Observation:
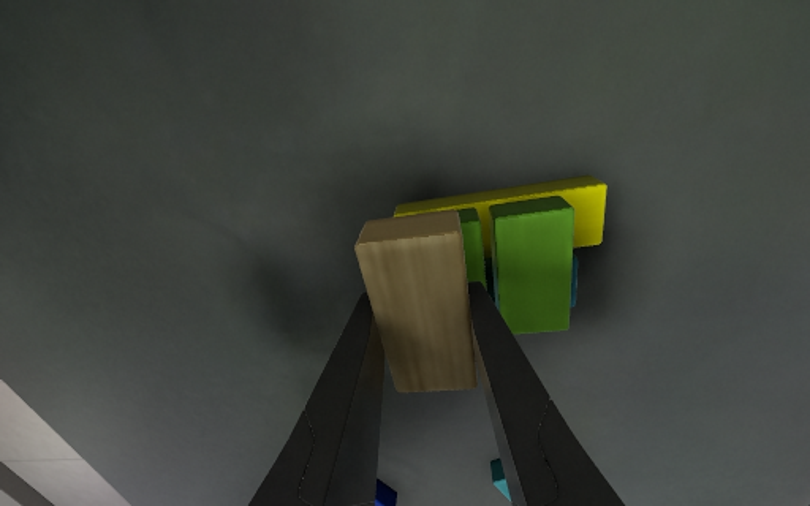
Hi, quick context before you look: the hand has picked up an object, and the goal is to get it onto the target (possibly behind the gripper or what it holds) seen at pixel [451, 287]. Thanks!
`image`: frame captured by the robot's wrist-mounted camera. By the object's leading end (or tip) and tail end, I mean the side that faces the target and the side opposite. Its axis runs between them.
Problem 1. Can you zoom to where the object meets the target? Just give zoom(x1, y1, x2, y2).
zoom(170, 10, 570, 410)
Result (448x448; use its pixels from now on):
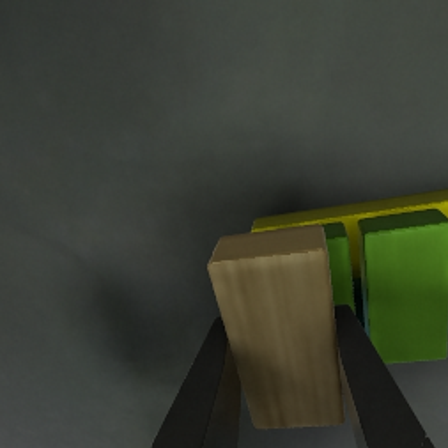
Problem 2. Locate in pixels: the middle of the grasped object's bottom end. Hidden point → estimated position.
(285, 317)
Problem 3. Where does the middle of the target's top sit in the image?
(315, 311)
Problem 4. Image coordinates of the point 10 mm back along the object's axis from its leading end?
(285, 340)
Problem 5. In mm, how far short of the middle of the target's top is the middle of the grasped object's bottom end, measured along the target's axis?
25.1 mm
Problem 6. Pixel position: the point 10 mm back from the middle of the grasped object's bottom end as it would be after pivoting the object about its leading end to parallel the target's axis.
(284, 339)
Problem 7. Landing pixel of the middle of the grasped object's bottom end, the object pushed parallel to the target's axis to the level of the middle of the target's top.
(288, 276)
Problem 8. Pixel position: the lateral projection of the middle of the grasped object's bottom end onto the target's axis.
(318, 358)
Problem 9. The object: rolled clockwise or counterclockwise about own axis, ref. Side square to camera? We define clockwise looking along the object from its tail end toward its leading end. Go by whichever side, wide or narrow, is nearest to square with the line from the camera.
Counterclockwise
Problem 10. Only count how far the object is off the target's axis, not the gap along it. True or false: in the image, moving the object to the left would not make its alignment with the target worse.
False
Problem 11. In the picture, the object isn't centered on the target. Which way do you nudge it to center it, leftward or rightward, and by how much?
Rightward, 9.5 mm
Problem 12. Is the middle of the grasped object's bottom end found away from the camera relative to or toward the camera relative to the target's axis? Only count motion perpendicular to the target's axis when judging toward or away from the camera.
Toward
